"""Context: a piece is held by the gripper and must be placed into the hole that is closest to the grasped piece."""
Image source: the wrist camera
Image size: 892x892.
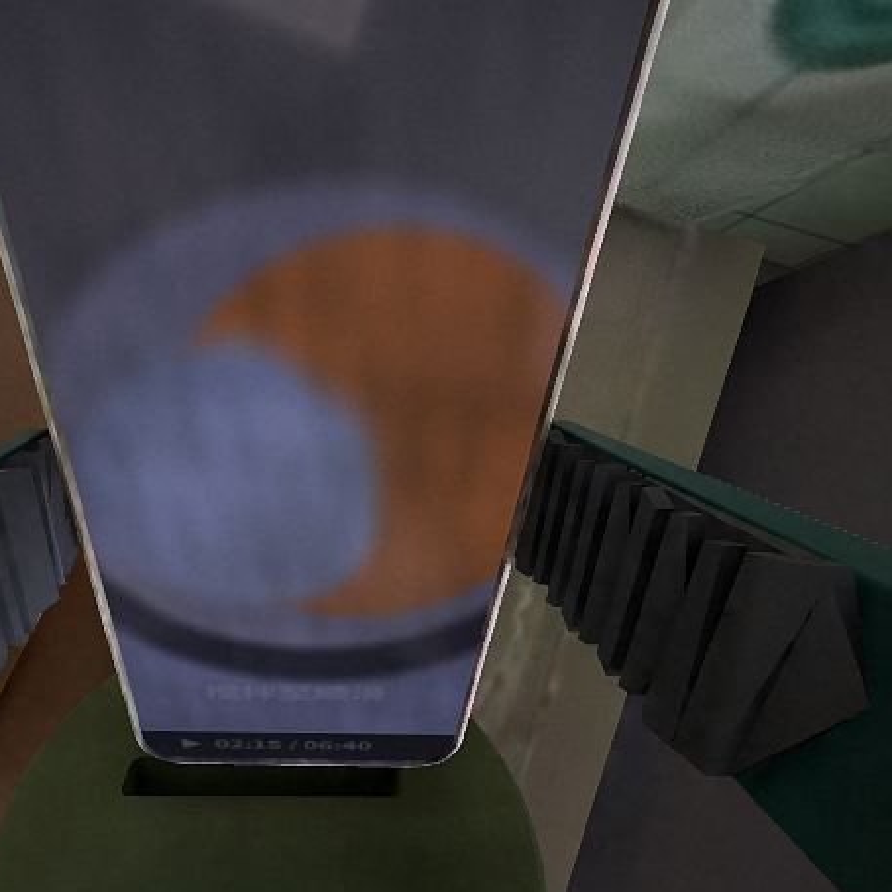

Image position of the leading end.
[295, 747]

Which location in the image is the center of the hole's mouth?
[262, 775]

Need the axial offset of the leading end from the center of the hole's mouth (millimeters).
19.0

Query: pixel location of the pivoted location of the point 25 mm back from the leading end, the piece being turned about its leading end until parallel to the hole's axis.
[293, 665]

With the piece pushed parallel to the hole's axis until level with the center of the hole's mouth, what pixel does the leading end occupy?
[296, 803]

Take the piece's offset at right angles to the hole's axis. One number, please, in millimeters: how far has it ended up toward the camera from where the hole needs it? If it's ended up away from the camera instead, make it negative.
+8.1 mm

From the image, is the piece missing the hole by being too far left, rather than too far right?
No

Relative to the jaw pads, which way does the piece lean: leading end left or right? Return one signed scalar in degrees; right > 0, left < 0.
0

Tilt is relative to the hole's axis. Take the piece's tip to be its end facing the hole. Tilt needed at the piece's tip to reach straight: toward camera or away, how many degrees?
Toward, 11°

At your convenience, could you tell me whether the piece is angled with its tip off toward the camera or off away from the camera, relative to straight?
Away
